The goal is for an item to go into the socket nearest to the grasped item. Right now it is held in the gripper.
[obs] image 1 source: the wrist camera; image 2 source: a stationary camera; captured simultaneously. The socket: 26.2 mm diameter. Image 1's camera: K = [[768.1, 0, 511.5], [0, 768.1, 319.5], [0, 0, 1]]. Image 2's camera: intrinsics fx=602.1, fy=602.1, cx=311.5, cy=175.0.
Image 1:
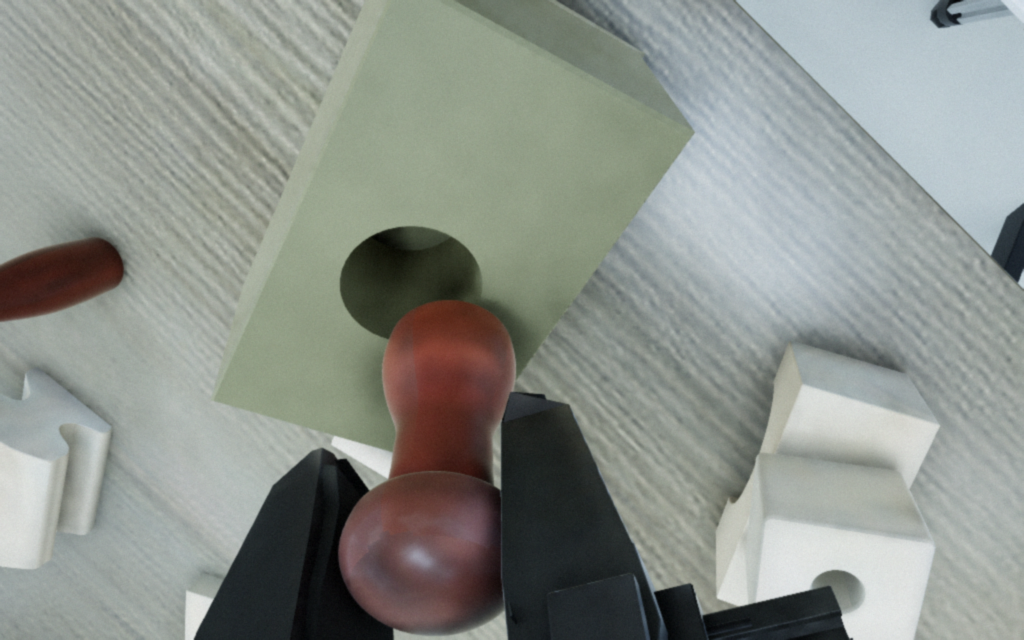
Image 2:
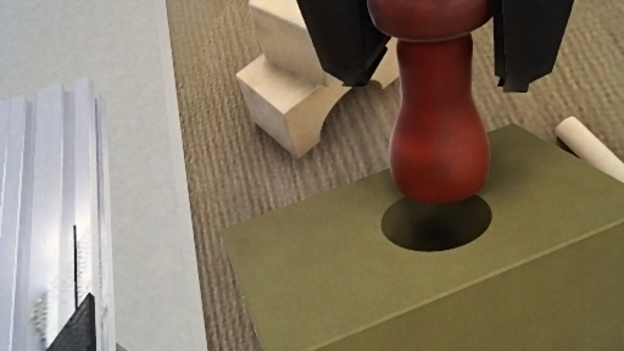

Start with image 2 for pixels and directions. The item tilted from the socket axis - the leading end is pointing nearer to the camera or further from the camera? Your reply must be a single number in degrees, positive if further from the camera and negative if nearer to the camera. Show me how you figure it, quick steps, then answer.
If it were straight, the item would be seen about 59° from end-on
It's seen about 56° from end-on
Its rear end leans 59 - 56 = 3° nearer to the camera, so its leading end points further from the camera
Final answer: +3

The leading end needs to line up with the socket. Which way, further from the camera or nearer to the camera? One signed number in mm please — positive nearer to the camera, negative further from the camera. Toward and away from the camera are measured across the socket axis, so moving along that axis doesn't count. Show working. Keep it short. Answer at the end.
Image 2: leading end at x=439, y=177, socket at x=435, y=217
Image 1: leading end at x=451, y=347, socket at x=411, y=287
Let g be the gap along the axis, d the offset away from image 2's camera, and s the offset to the right in image 2
s ≈ 2.4 mm
In image 2 it looks 10.1 mm out along the axis: 0.82 g + 0.57 d - 0.01 s = 10.1
In image 1 it looks 7.4 mm across the axis (right is positive): 0.64 d - 0.77 s = 7.4
Solving: g = 2.3 mm, d = 14.4 mm
Final answer: +14.4

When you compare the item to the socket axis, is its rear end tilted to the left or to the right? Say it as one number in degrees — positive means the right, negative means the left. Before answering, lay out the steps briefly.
Leading end at x=439, y=177
30 mm back along its center line: x=435, y=70
If it were straight, that would be at x=425, y=68
The difference has a component of 9.7 px to the right
At about 4.41 px/mm, that's 9.7 / 4.41 = 2.2 mm
Its rear end leans asin(2.2 / 30) = 4° that way, so its leading end points to the left
Final answer: +4
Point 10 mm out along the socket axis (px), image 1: x=412, y=320
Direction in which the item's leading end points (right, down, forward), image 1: [-0.02, -0.61, 0.79]
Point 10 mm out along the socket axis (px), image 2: x=430, y=182
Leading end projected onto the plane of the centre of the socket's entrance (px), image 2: x=440, y=185
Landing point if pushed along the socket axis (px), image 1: x=450, y=339
